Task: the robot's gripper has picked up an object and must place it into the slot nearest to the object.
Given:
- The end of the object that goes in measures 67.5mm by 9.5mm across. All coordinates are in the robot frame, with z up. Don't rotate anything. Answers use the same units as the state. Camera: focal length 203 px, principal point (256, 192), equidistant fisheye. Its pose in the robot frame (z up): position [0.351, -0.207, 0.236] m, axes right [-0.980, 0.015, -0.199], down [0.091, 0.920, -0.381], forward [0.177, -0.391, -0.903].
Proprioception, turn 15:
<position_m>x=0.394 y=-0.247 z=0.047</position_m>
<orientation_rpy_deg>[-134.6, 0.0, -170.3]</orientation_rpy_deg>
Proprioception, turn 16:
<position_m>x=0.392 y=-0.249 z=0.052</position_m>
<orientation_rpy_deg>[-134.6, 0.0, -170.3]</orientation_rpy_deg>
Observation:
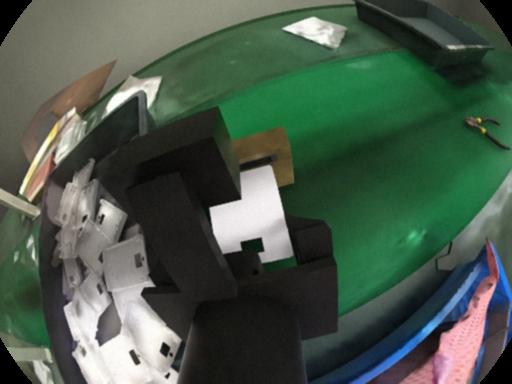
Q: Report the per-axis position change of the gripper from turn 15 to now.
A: x=-0.002 y=-0.002 z=0.005
